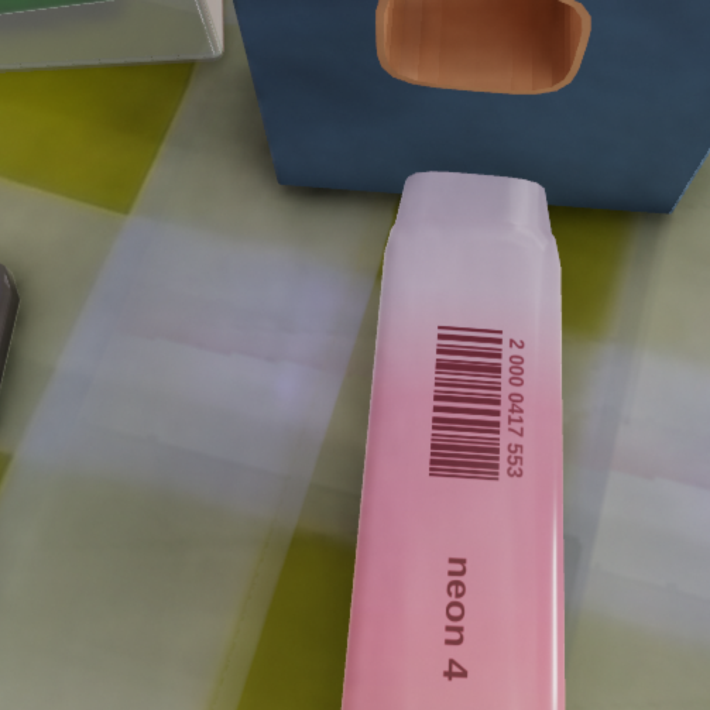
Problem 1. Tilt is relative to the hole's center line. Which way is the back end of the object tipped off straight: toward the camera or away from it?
The back end is tipped toward the camera.
